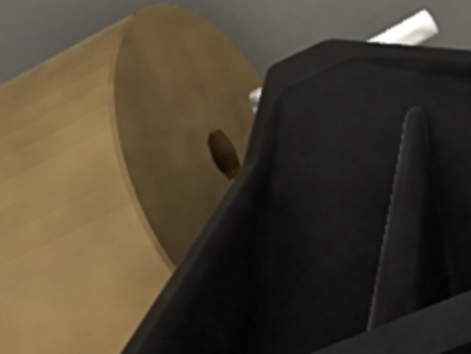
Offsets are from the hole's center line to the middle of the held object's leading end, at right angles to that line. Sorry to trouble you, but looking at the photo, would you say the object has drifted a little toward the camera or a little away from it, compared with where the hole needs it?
away
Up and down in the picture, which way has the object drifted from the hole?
Up
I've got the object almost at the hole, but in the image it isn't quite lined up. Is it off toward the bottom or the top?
top
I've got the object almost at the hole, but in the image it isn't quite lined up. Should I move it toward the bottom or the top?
bottom
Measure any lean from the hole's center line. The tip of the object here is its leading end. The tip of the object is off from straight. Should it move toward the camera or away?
away
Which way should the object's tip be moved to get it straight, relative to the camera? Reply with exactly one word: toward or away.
away
